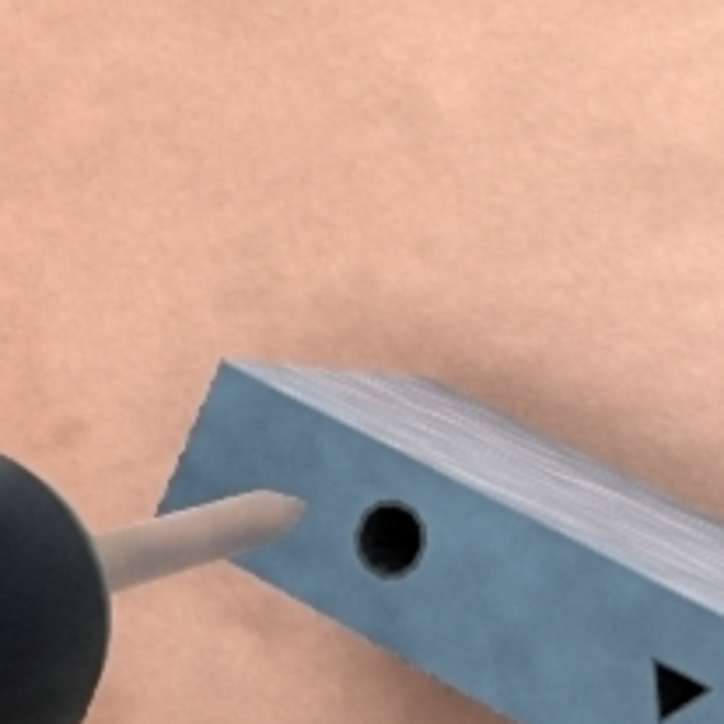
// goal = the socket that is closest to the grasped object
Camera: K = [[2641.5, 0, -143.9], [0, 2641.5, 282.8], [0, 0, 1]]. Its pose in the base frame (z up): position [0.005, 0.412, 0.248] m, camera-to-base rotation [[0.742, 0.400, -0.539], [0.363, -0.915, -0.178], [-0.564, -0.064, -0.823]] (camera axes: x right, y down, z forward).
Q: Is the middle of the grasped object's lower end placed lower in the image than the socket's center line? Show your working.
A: Leading end at (299, 506), socket at (390, 539)
Gap along the axis ≈ 13.5 mm
Pushed straight in, it lands at (371, 505)
Its miss has a component of 34.4 px up in the image
Scale that way ≈ 12.54 px/mm
Offset = 34.4 / 12.54 = 2.7 mm
Final answer: No
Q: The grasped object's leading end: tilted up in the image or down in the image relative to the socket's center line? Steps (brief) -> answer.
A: Leading end at (299, 506)
30 mm back along its center line: (143, 558)
If it were straight, that would be at (108, 509)
The difference has a component of 50.3 px down in the image
At about 15.11 px/mm, that's 50.3 / 15.11 = 3.3 mm
Its rear end leans asin(3.3 / 30) = 6° that way, so its leading end points up in the image
Final answer: Up
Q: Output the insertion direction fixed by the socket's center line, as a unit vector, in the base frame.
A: [0.00, 0.00, -1.00]
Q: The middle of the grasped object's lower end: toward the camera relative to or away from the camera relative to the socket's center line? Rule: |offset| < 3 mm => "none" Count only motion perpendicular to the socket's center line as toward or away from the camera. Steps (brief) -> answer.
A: Leading end at (299, 506), socket at (390, 539)
Gap along the axis ≈ 13.5 mm
Pushed straight in, it lands at (371, 505)
Its miss has a component of 17.8 px away from the camera
Scale that way ≈ 11.69 px/mm
Offset = 17.8 / 11.69 = 1.5 mm
Final answer: none
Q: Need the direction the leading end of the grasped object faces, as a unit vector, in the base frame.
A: [-0.12, 0.06, -0.99]
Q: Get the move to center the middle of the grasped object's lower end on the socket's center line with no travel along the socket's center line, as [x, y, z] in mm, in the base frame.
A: [2.6, -1.7, 0.0]
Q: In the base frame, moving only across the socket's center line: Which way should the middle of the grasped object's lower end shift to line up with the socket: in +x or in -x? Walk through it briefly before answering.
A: Move down in the image ≈ 2.7 mm, along [0.47, -0.88, 0.00]
Move away from the camera ≈ -1.5 mm, along [-0.88, -0.47, 0.00]
x: 2.7 × 0.47 + -1.5 × -0.88 = 2.6 mm
Final answer: +x
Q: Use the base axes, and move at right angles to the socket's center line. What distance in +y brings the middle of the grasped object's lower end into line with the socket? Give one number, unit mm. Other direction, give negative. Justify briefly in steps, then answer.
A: Move down in the image ≈ 2.7 mm, along [0.47, -0.88, 0.00]
Move away from the camera ≈ -1.5 mm, along [-0.88, -0.47, 0.00]
y: 2.7 × -0.88 + -1.5 × -0.47 = -1.7 mm
Final answer: -1.7
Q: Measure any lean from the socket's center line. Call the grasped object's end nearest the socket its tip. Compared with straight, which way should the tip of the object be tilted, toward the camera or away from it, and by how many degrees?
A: Toward the camera, 5°
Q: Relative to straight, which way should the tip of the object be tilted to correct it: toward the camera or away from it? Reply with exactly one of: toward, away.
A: toward
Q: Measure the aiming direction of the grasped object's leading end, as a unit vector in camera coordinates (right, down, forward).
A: [0.49, -0.04, 0.87]
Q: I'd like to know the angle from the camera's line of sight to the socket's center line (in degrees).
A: 23°
